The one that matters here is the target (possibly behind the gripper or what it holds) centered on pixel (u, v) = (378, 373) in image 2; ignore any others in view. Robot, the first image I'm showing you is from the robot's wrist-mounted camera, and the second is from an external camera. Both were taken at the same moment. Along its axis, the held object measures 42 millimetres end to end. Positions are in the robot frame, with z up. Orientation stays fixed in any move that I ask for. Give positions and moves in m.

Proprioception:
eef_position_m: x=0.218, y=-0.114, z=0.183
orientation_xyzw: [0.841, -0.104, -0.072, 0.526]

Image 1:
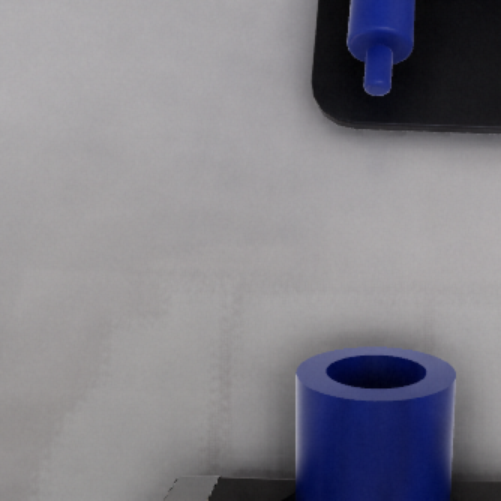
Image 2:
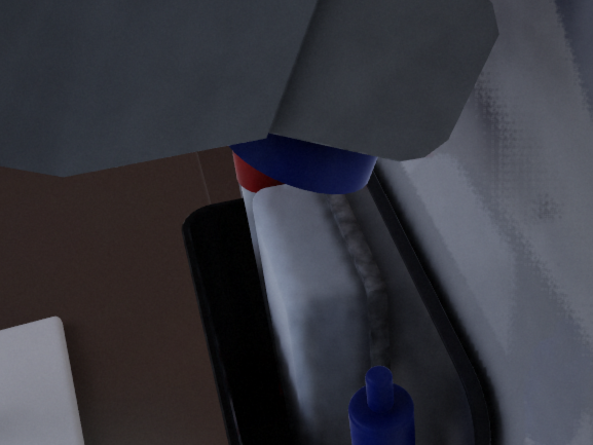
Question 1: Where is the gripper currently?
x=0.218, y=-0.114, z=0.183

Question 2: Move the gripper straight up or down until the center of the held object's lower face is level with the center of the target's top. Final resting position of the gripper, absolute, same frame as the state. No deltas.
x=0.218, y=-0.114, z=0.140

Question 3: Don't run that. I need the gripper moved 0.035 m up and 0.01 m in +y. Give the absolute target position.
x=0.218, y=-0.104, z=0.218
